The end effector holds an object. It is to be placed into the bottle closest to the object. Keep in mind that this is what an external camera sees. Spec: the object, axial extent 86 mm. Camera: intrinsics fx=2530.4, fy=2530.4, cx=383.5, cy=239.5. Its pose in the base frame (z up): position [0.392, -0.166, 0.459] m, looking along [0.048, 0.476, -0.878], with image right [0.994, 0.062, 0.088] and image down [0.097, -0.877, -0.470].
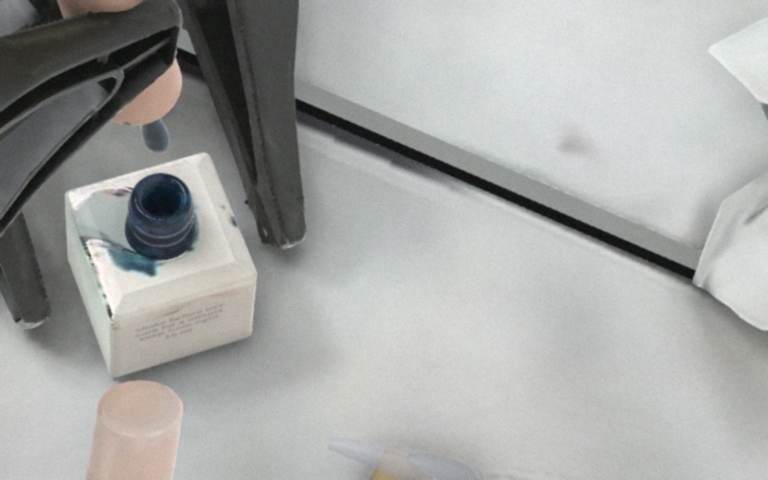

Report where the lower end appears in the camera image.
[158, 144]
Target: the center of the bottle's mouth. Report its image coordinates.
[161, 197]
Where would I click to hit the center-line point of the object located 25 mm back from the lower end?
[136, 84]
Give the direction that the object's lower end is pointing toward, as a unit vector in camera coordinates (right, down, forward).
[0.07, 0.37, 0.93]
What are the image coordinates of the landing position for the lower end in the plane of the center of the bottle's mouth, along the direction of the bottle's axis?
[157, 209]
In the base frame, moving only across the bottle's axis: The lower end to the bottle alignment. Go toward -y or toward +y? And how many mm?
2.7 mm +y
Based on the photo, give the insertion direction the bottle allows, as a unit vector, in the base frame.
[0.00, 0.00, -1.00]
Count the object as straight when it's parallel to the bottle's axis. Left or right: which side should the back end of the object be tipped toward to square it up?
Right
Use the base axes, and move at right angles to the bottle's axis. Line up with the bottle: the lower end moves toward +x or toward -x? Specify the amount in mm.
0.5 mm +x
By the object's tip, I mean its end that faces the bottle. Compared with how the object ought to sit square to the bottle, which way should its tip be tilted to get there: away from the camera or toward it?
Toward it
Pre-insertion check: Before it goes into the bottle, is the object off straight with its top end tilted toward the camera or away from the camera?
Its top end is tilted 6.2° toward the camera.
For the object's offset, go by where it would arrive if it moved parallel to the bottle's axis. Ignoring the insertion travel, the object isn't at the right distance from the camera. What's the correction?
Move it farther from the camera.
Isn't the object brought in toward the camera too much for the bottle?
Yes
